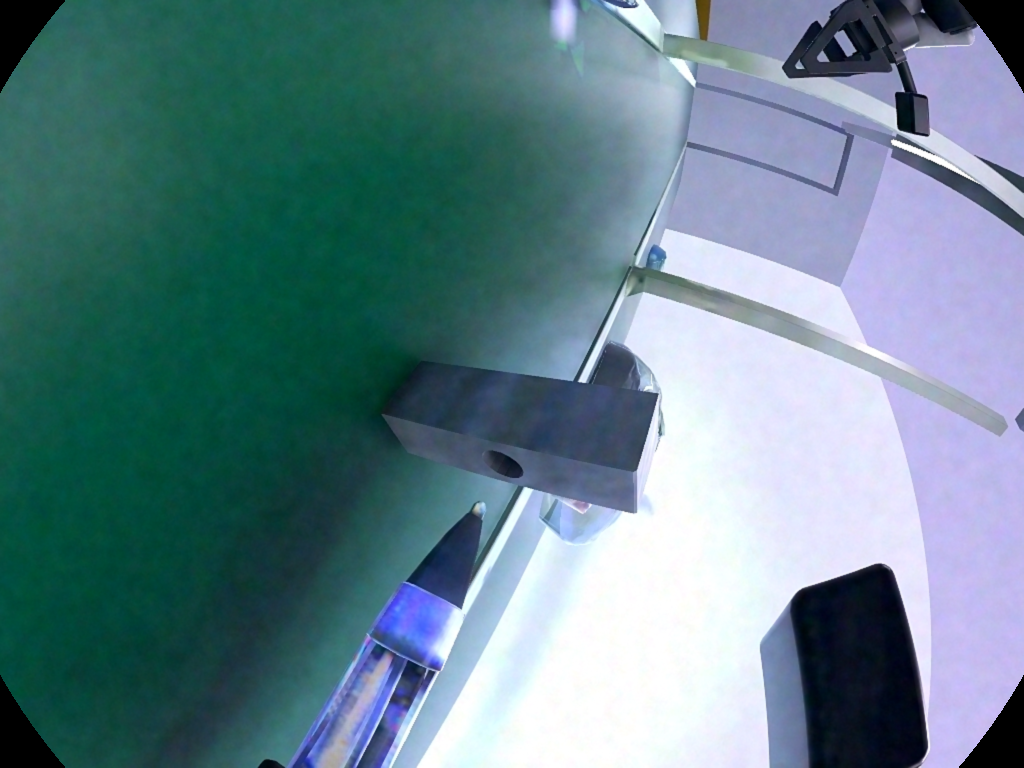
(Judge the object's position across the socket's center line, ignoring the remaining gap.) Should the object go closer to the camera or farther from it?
Closer
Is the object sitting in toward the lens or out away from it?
out
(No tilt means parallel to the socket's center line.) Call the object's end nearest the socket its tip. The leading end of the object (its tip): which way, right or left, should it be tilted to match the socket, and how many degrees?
Right, 2°
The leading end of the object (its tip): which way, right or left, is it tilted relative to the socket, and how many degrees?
Left, 2°
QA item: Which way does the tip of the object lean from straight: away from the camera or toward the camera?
The tip leans 2° away from the camera.
